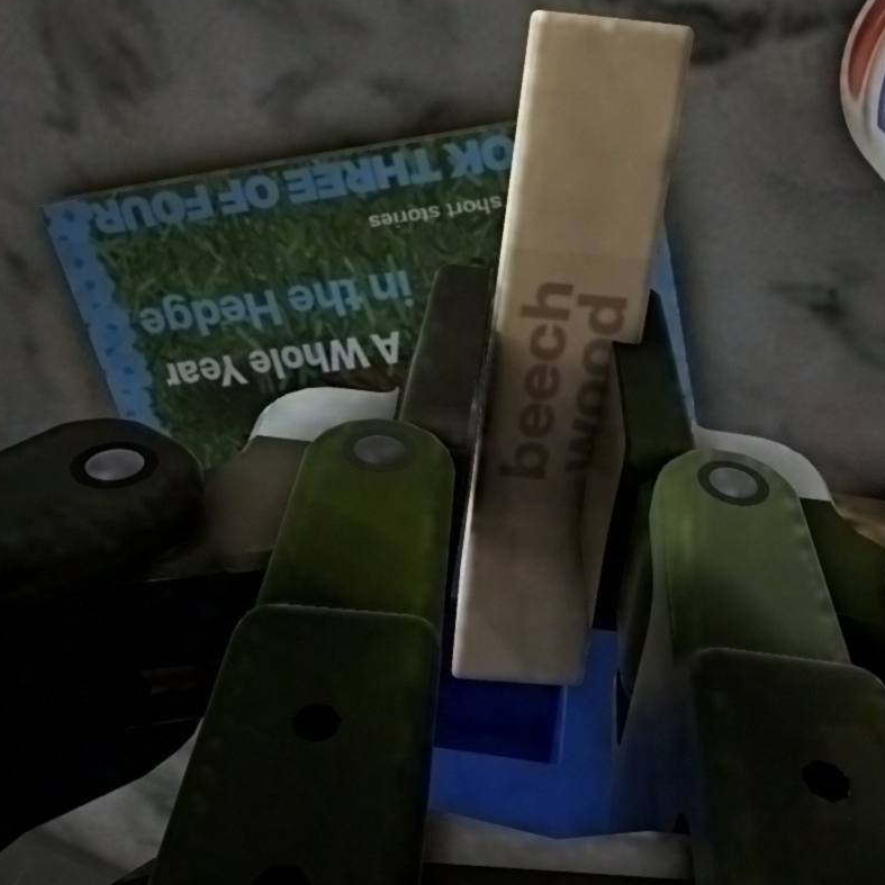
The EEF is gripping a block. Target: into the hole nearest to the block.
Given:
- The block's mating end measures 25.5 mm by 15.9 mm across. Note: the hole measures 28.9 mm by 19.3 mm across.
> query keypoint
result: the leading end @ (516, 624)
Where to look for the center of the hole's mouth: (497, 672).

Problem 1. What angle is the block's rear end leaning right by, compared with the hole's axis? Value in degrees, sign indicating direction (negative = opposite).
-1
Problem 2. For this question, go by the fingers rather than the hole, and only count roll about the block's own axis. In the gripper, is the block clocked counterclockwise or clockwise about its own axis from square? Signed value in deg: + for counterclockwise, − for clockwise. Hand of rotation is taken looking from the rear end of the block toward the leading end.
1
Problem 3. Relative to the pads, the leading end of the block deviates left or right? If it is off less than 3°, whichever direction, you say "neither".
neither
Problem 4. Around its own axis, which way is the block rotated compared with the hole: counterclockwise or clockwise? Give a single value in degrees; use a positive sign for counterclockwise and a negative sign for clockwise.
5
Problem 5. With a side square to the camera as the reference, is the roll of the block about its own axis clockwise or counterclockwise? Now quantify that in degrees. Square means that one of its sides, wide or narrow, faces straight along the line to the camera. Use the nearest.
4° counterclockwise
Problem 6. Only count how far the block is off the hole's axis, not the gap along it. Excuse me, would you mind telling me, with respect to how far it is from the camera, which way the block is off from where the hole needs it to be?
Too near the camera
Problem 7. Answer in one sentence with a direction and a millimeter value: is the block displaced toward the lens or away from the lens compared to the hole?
It is displaced 5.8 mm toward the lens.
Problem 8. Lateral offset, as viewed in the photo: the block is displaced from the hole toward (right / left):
Right
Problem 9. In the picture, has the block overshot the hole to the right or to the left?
It has overshot to the right.
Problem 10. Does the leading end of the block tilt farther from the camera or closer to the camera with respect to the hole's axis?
closer
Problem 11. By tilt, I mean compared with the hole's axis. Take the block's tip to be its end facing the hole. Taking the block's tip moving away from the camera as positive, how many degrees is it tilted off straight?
-7°
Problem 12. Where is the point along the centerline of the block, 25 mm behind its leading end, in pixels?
(536, 441)
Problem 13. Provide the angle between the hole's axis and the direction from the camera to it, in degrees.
48
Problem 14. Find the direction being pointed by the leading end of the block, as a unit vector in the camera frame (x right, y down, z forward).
[-0.10, 0.96, 0.27]
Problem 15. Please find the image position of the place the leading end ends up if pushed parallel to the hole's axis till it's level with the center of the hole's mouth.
(505, 705)
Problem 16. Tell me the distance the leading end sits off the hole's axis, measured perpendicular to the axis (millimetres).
6.0
